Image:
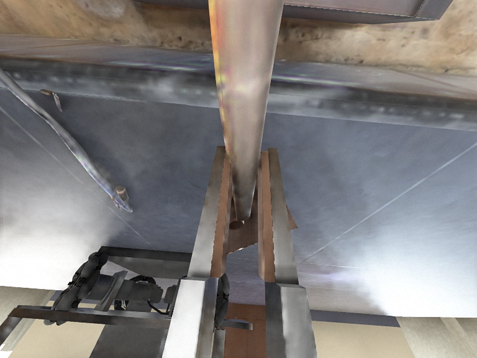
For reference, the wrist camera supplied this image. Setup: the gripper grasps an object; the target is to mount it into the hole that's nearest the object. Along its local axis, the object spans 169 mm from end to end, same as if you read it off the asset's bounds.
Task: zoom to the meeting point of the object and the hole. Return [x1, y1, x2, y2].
[180, 150, 280, 250]
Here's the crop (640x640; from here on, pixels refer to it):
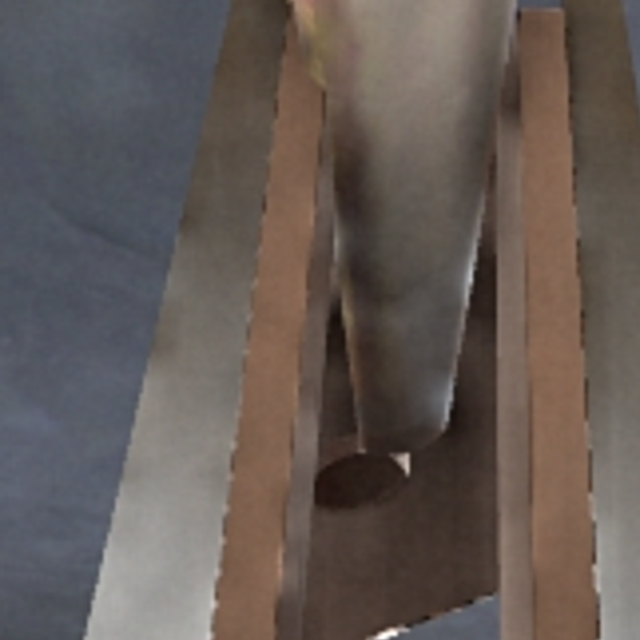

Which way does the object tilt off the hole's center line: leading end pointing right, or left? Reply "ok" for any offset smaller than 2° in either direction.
ok

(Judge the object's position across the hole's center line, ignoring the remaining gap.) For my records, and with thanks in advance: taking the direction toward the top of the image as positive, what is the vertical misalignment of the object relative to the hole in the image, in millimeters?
+4.0 mm

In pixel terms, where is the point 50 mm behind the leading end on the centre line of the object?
[416, 171]

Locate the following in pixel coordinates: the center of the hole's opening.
[355, 470]

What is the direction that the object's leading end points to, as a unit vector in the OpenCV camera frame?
[0.00, 0.63, 0.78]

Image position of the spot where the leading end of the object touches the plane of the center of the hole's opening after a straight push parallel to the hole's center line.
[402, 436]

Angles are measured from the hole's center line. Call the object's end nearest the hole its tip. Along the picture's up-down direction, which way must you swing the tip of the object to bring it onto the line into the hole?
Upward

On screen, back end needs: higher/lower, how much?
Lower, 11.4°

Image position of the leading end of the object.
[402, 436]

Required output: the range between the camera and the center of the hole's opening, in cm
11.3 cm

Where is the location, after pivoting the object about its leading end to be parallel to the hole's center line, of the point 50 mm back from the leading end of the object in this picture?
[429, 286]

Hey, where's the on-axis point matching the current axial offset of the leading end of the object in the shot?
[355, 470]

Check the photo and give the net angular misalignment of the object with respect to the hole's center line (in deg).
11.5°
